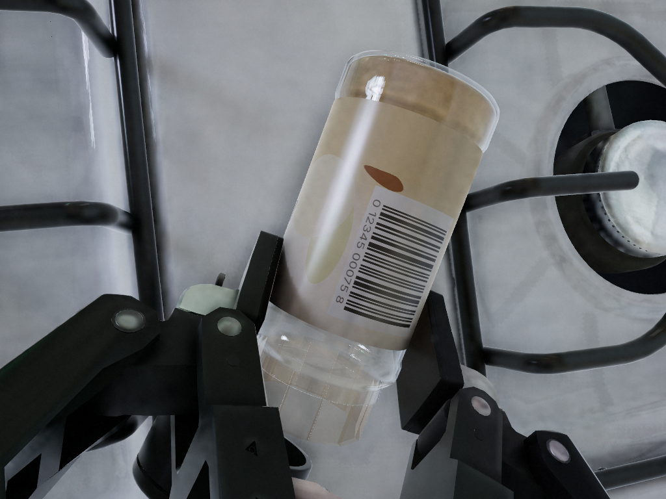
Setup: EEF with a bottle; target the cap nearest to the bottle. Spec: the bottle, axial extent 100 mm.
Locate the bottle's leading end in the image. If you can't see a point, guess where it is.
(300, 409)
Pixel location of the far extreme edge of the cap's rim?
(249, 417)
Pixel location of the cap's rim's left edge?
(175, 398)
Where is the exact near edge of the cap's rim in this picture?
(228, 445)
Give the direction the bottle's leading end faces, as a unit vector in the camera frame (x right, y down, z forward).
[-0.35, 0.93, 0.05]
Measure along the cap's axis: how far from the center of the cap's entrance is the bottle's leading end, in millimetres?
11 mm
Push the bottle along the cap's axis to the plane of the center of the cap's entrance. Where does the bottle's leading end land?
(284, 444)
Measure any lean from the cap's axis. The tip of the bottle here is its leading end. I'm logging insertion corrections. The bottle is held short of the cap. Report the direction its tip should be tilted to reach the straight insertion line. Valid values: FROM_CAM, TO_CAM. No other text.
TO_CAM
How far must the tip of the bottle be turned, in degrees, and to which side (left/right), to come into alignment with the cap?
4 degrees, left
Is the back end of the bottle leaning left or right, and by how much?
Left, 4°
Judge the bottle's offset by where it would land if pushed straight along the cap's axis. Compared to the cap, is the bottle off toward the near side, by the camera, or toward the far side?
Toward the far side, 8 mm.
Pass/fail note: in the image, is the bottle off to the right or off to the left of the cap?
Off to the right
